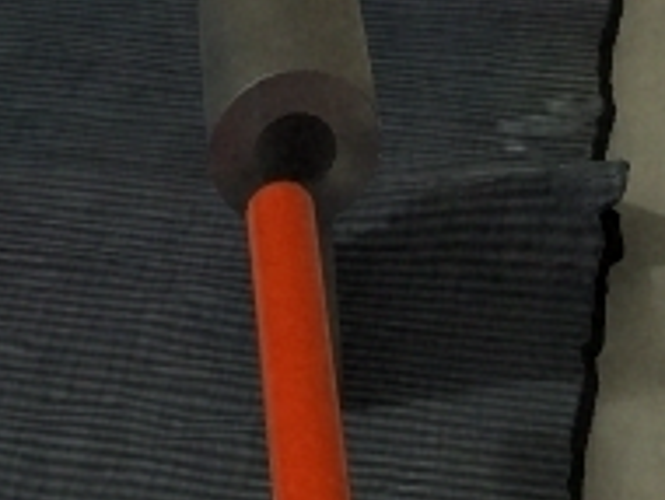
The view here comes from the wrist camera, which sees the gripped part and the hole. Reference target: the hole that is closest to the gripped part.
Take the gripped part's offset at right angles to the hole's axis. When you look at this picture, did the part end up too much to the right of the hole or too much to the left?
left
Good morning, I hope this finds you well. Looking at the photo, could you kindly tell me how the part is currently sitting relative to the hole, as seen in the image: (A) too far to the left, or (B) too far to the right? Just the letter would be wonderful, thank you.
A
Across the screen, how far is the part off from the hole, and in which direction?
2.6 mm to the left
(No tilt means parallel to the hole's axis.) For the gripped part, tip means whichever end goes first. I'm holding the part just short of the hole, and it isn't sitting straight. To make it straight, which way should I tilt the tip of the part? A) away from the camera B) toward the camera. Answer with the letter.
A
